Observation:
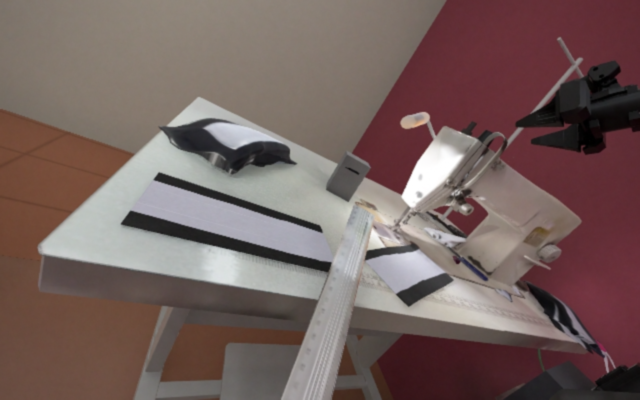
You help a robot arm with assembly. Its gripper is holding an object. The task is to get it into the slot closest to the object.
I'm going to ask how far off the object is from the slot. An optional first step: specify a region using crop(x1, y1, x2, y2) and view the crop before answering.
crop(300, 130, 450, 280)
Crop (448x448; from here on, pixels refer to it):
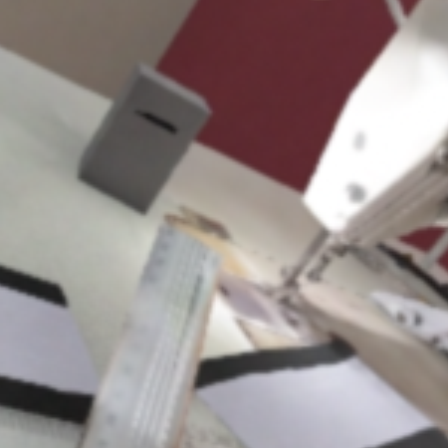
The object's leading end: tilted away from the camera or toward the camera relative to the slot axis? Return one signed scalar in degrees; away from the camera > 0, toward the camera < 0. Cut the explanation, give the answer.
-8
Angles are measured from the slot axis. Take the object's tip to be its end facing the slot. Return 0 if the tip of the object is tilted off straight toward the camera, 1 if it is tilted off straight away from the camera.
0
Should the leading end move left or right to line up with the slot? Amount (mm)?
1 mm left
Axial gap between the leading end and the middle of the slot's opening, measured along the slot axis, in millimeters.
Unclear from this far: probably 193 to 243 mm. A closer look would settle it.
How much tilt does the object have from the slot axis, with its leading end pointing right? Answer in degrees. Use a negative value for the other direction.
+19
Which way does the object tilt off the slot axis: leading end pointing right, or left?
Right
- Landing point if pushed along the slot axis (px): (157, 115)
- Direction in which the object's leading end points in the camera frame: [0.32, -0.55, 0.77]
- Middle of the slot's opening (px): (156, 120)
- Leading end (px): (193, 239)
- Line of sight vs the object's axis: 38°
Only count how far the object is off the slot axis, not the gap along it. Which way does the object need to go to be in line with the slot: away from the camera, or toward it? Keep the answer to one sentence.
It needs to go away from the camera.
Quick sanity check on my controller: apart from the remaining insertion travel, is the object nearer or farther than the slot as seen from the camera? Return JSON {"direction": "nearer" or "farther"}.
{"direction": "nearer"}
